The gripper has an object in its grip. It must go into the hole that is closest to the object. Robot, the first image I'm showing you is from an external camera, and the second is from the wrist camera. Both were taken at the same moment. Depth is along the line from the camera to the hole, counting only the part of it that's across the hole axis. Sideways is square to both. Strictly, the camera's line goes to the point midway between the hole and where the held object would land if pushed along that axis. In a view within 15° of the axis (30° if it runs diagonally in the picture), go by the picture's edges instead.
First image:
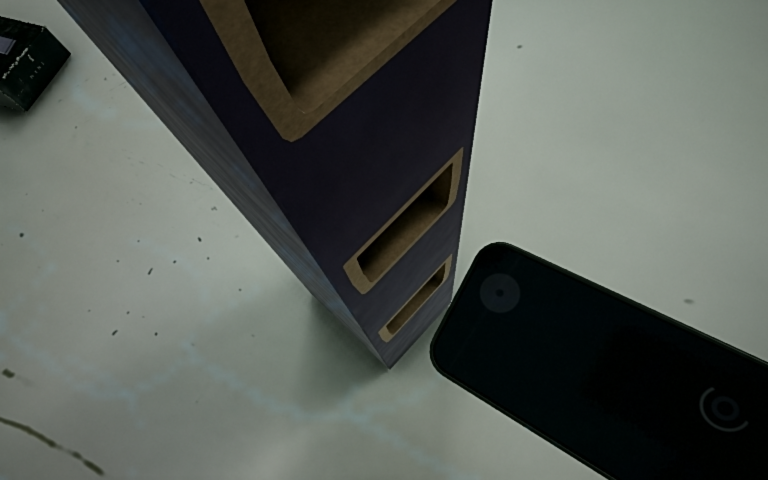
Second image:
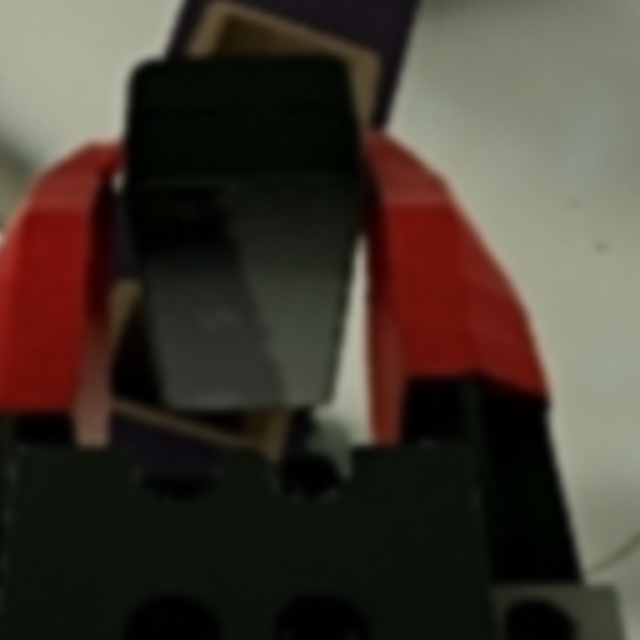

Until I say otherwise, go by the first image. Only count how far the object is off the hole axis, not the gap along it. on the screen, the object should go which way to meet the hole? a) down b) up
b
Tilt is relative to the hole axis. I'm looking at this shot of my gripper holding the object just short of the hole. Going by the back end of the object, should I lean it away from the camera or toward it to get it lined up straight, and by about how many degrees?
Away from the camera, 4°
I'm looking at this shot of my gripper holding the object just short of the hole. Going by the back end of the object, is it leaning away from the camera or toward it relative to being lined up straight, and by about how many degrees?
Toward the camera, 4°
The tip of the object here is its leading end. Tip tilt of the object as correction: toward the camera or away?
As correction, the tip should be tilted 4° toward the camera.
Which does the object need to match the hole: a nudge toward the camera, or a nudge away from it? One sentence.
It needs a nudge away from the camera.
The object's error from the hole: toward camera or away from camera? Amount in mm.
Toward camera, 8 mm.
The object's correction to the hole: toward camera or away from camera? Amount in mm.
Away from camera, 8 mm.
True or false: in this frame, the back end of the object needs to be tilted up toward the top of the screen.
False
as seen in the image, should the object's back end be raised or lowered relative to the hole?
it should be lowered.
